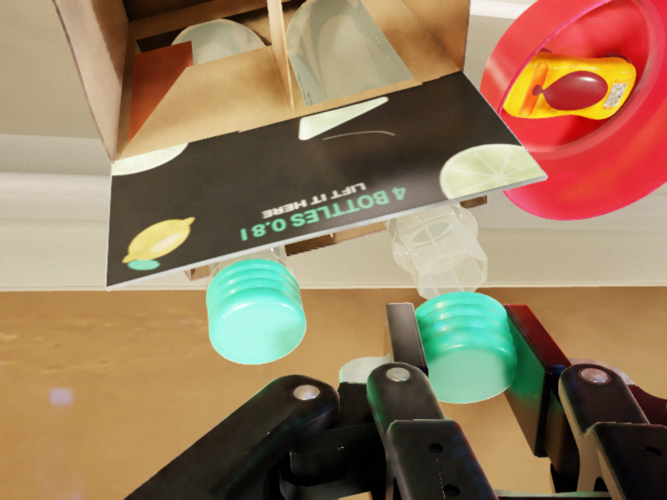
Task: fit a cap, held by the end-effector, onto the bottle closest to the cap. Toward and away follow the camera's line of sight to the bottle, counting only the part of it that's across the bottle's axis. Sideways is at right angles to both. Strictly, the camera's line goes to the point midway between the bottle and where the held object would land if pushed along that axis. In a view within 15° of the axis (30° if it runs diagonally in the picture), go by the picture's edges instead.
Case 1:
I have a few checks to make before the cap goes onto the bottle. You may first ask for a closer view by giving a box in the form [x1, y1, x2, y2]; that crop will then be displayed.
[320, 230, 530, 440]
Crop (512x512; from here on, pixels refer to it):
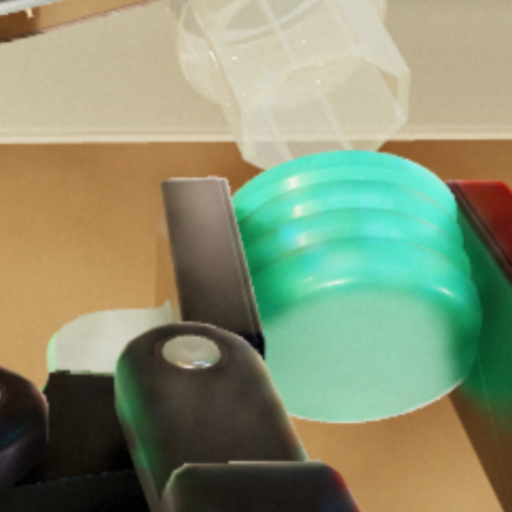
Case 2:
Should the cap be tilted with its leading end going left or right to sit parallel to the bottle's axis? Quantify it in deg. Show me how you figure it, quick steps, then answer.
Leading end at (334, 226)
10 mm back along its center line: (347, 302)
If it were straight, that would be at (368, 297)
The difference has a component of 20.6 px left
At about 9.87 px/mm, that's 20.6 / 9.87 = 2.1 mm
Its tail end leans asin(2.1 / 10) = 12° that way, so its leading end points right
Answer: 12° left
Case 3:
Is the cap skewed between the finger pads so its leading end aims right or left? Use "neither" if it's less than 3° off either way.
neither
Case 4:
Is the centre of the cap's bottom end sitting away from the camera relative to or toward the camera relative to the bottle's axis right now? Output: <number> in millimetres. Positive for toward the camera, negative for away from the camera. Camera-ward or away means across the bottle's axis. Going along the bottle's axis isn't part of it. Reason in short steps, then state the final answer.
Leading end at (334, 226), bottle at (326, 116)
Gap along the axis ≈ 12.2 mm
Pushed straight on, it lands at (297, 147)
Its miss has a component of 16.7 px away from the camera
Scale that way ≈ 5.93 px/mm
Offset = 16.7 / 5.93 = 2.8 mm
Answer: -2.8
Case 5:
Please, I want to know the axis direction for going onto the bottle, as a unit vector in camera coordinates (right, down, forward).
[-0.20, -0.64, 0.74]
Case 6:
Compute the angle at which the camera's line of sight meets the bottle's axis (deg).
49
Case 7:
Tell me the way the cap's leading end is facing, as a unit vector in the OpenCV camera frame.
[0.01, -0.70, 0.72]
